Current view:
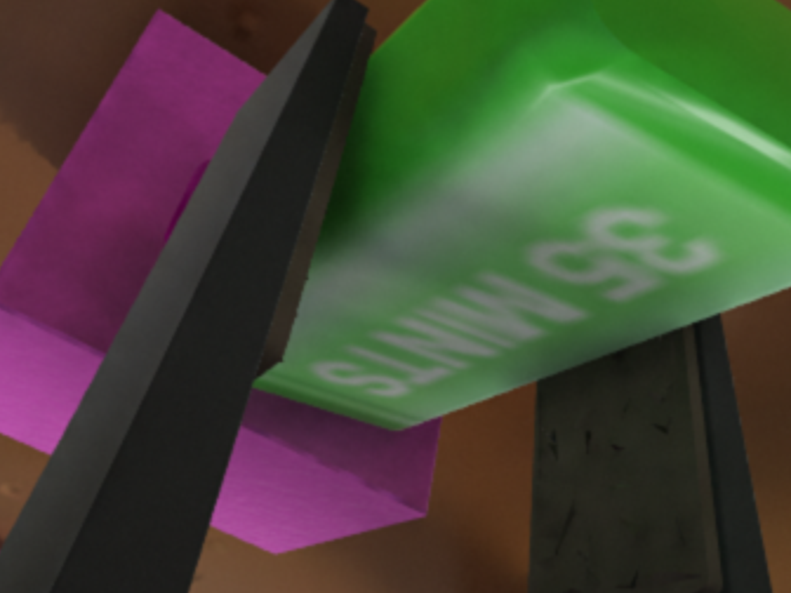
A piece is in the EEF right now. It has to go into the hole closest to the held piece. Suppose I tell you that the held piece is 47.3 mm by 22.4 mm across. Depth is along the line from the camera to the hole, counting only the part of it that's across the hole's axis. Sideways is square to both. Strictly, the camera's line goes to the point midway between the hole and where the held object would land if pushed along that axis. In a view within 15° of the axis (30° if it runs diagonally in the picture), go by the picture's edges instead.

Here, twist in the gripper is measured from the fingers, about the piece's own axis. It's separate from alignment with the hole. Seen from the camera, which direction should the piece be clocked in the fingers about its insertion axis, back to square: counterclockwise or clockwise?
clockwise
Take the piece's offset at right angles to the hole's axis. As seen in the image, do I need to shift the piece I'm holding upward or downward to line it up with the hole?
upward
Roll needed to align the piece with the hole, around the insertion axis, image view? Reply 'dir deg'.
cw 10
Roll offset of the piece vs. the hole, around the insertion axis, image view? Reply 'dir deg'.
ccw 10
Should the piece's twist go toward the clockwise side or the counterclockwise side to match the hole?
clockwise
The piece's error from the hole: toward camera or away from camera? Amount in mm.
Toward camera, 10 mm.
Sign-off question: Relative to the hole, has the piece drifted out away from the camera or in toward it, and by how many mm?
In toward the camera, 10 mm
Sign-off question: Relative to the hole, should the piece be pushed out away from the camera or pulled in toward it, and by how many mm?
Out away from the camera, 10 mm
